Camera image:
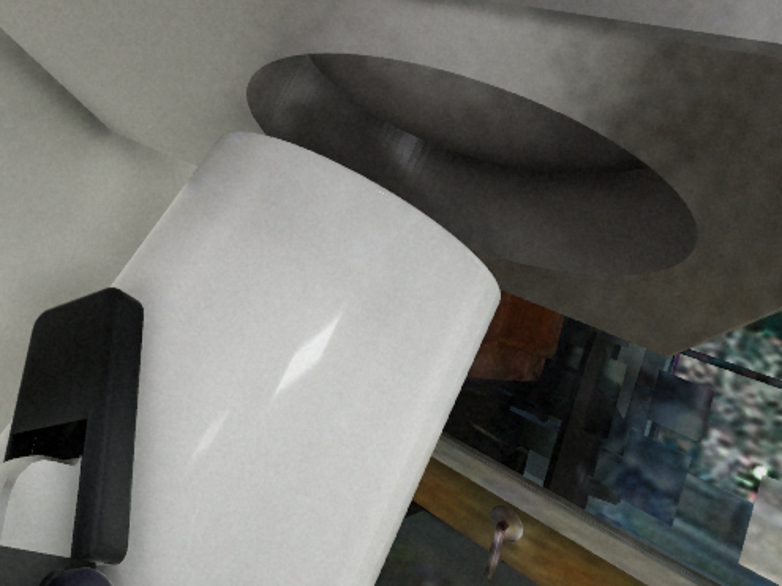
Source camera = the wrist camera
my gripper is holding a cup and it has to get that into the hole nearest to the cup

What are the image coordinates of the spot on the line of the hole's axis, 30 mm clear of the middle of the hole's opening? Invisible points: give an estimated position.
[358, 334]
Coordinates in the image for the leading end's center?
[344, 216]
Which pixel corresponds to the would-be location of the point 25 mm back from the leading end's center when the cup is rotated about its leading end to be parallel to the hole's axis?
[295, 321]
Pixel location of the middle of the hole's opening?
[427, 175]
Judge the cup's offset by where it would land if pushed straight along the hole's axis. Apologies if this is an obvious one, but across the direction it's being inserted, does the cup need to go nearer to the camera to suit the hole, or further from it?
nearer
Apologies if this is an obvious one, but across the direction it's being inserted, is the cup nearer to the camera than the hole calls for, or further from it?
further
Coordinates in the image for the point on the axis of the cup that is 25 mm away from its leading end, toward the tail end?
[286, 315]
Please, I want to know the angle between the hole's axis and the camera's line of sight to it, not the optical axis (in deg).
69 degrees
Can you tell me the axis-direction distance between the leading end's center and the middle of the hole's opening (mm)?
7 mm
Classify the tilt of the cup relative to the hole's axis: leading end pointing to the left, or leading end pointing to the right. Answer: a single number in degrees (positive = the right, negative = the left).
+5
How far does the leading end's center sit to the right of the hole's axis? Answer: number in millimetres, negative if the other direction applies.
-11
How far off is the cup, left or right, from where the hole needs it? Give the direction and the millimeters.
11 mm left
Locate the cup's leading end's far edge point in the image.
[337, 244]
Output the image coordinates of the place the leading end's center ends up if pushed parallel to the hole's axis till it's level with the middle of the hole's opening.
[356, 190]
